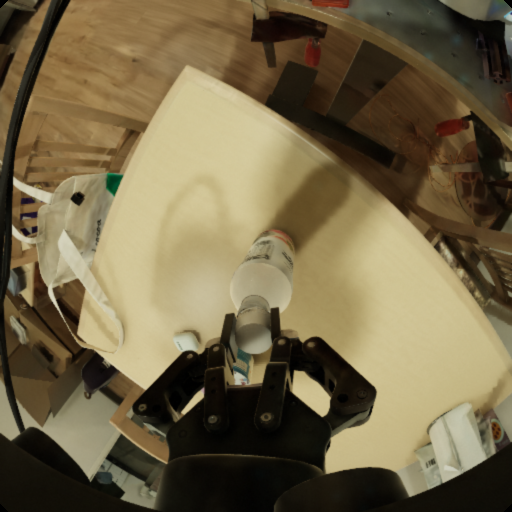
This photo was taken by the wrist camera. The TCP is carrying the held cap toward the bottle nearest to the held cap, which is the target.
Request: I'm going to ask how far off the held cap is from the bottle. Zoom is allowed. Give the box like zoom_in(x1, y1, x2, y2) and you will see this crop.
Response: zoom_in(220, 270, 320, 370)
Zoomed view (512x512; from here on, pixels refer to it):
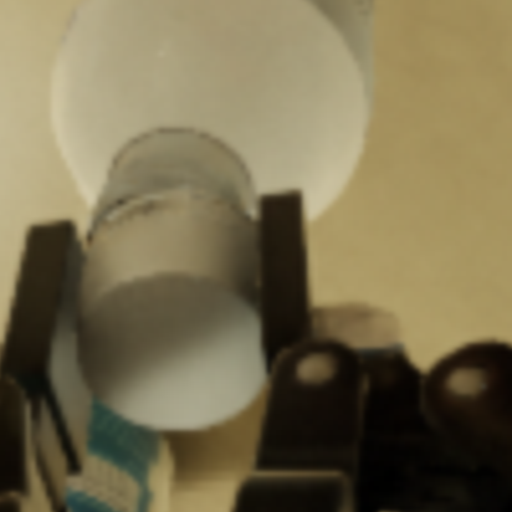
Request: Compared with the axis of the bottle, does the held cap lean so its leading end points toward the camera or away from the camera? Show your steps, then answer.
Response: Leading end at x=181, y=275
20 mm back along its center line: x=174, y=343
If it were straight, that would be at x=159, y=350
The difference has a component of 9.4 px toward the camera
At about 5.09 px/mm, that's 9.4 / 5.09 = 1.8 mm
Its rear end leans asin(1.8 / 20) = 5° that way, so its leading end points away from the camera
So: Away
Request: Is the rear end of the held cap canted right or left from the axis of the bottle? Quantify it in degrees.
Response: Right, 5 degrees
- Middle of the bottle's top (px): x=159, y=257
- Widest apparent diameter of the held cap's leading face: 199 px
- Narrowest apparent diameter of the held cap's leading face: 167 px
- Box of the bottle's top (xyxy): [85, 194, 234, 318]
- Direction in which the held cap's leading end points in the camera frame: [0.05, -0.26, 0.96]
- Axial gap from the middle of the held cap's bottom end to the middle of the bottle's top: 3.4 mm
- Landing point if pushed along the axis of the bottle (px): x=185, y=264
